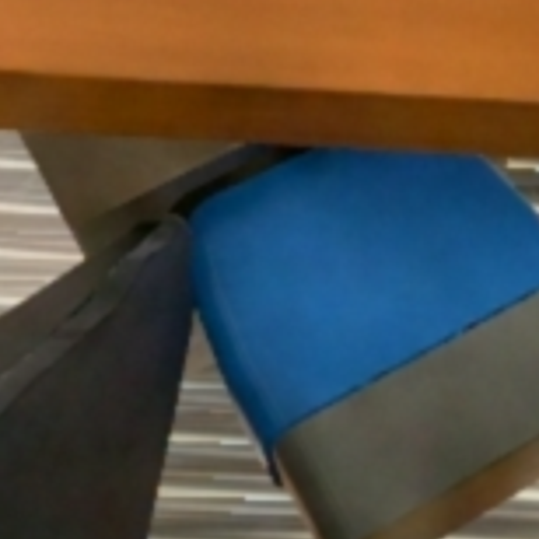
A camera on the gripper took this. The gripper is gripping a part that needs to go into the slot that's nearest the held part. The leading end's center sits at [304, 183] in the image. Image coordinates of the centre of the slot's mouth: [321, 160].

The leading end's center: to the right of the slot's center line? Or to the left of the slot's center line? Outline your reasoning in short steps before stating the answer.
Leading end at [304, 183], slot at [321, 160]
Gap along the axis ≈ 1.8 mm
Pushed straight in, it lands at [298, 174]
Its miss has a component of 27.0 px to the left
Scale that way ≈ 6.91 px/mm
Offset = 27.0 / 6.91 = 3.9 mm
Final answer: left
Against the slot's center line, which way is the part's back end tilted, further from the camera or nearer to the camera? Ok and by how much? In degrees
10° nearer
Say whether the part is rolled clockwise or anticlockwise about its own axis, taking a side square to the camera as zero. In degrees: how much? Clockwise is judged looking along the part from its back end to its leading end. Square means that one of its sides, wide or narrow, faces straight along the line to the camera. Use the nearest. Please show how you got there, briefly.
Across its leading end, its midline runs from [188, 239] to [414, 131]
Square to the camera, that would run from [195, 252] to [411, 116]
So it's rolled about 12° clockwise
Final answer: 12° clockwise
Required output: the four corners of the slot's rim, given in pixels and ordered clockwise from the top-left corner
[164, 203], [465, 53], [449, 124], [183, 262]
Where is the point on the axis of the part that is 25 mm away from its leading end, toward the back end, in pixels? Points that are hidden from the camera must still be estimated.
[390, 318]
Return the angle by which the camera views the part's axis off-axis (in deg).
59
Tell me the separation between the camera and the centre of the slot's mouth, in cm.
16.2 cm
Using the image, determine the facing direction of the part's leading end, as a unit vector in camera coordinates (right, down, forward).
[-0.51, -0.72, 0.48]
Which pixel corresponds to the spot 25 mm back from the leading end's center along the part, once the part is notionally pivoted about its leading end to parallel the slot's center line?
[394, 327]
